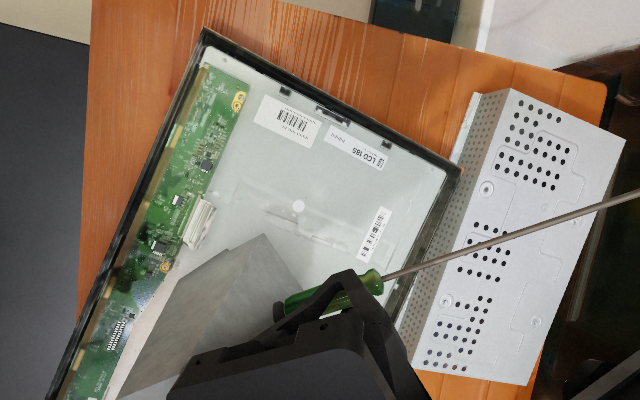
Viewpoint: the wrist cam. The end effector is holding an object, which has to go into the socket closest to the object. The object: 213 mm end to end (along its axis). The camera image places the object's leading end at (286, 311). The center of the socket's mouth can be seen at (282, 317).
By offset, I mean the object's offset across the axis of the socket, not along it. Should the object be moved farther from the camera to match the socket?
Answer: No

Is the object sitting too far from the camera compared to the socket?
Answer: Yes

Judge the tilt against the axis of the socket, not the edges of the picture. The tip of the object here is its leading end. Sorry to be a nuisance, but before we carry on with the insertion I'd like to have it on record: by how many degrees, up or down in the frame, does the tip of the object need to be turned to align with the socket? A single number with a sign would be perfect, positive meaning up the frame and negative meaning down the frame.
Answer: -4.1°

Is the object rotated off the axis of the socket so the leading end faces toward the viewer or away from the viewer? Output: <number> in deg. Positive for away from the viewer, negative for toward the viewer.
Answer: -3.3

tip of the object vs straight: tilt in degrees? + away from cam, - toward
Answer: -3.3°

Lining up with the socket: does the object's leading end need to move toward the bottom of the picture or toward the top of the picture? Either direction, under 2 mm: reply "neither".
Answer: down

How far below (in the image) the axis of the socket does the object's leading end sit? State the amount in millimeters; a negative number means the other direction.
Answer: -2
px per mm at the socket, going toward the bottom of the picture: 1.7
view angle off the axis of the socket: 60.7 degrees
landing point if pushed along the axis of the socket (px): (283, 313)
